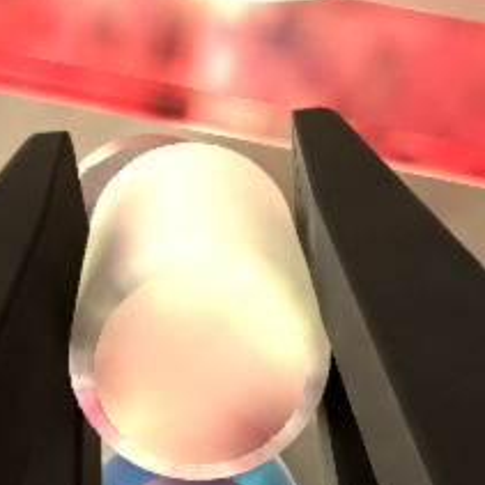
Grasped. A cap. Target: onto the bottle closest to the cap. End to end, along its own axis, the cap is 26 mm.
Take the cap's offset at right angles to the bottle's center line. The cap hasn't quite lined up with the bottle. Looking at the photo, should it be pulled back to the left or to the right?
It should be pulled back to the left.

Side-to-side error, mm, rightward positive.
4.5 mm

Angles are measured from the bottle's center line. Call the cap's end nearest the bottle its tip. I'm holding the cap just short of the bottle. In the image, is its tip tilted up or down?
Up

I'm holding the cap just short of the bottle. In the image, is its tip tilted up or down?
Up

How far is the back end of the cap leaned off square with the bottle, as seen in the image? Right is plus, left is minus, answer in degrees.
2°

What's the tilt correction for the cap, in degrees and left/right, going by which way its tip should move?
2° right

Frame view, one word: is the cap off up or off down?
down

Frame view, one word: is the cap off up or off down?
down
